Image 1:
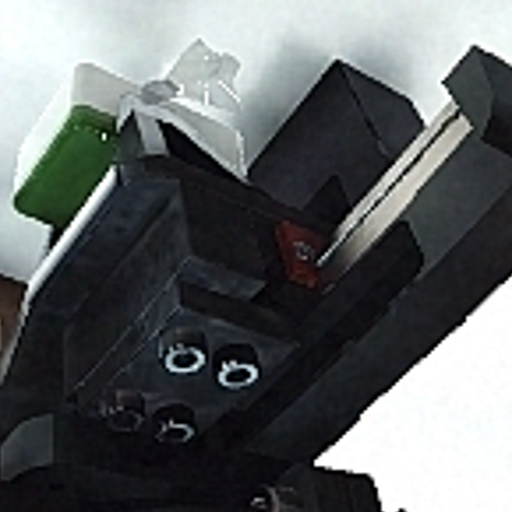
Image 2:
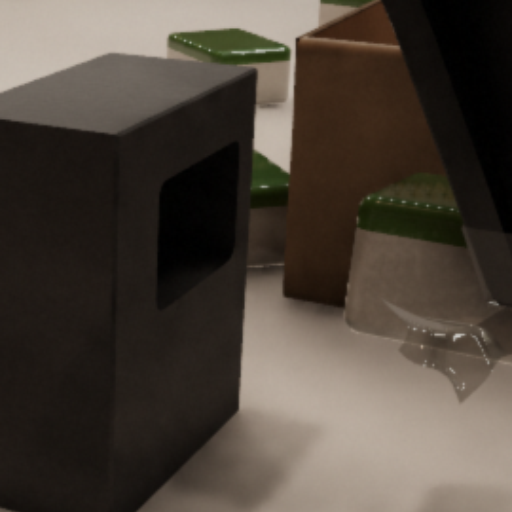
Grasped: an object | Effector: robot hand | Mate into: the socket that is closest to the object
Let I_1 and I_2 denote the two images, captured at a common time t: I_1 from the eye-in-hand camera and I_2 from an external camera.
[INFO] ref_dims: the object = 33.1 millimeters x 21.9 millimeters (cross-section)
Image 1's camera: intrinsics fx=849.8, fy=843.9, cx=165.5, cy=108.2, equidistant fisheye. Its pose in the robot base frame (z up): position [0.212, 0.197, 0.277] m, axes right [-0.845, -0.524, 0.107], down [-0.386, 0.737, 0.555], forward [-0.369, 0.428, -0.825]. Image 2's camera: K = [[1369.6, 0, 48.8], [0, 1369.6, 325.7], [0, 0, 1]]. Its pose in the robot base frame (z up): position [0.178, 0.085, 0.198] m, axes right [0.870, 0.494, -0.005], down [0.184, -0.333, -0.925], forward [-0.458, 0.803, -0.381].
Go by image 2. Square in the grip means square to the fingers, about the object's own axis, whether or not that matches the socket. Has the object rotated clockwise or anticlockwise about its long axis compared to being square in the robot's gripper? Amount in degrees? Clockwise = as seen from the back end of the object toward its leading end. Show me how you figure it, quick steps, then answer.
Across its leading end, its midline runs from (366, 309) to (385, 181)
Square in the fingers, that would run from (368, 307) to (383, 183)
So it's rolled about 6° clockwise
Final answer: 6° clockwise
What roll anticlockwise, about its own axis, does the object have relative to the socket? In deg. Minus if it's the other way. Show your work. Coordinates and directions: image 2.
Across its leading end, its midline runs from (366, 309) to (385, 181)
Matched to the socket, that would run from (368, 307) to (382, 183)
So it's rolled about 7° clockwise
Final answer: -7
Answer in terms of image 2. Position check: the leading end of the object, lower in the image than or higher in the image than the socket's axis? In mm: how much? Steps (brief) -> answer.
Leading end at (375, 246), socket at (199, 223)
Gap along the axis ≈ 31.6 mm
Pushed straight in, it lands at (196, 217)
Its miss has a component of 5.2 px toward the top of the picture
Scale that way ≈ 5.78 px/mm
Offset = 5.2 / 5.78 = 0.9 mm
Final answer: 0.9 mm higher
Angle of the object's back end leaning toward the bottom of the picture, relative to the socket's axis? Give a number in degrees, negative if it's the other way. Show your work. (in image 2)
Leading end at (375, 246)
10 mm back along its center line: (437, 257)
If it were straight, that would be at (437, 256)
The difference has a component of 0.9 px toward the bottom of the picture
At about 6.31 px/mm, that's 0.9 / 6.31 = 0.1 mm
Its back end leans asin(0.1 / 10) = 1° that way, so its leading end points toward the top of the picture
Final answer: 1
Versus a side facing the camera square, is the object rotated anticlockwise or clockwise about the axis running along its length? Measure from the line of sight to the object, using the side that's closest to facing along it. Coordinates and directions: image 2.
anticlockwise
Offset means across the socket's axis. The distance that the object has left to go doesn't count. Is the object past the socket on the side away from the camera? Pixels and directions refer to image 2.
No
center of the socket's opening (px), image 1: (306, 244)
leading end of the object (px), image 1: (209, 203)
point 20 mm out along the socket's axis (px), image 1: (244, 219)
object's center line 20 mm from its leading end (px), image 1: (136, 173)
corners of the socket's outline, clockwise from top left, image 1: (335, 170), (360, 229), (276, 317), (260, 256)
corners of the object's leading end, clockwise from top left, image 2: (356, 194), (410, 170), (392, 290), (337, 330)
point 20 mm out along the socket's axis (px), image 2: (309, 241)
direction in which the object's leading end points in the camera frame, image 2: [-0.88, -0.20, 0.44]
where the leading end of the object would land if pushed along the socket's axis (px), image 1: (311, 244)
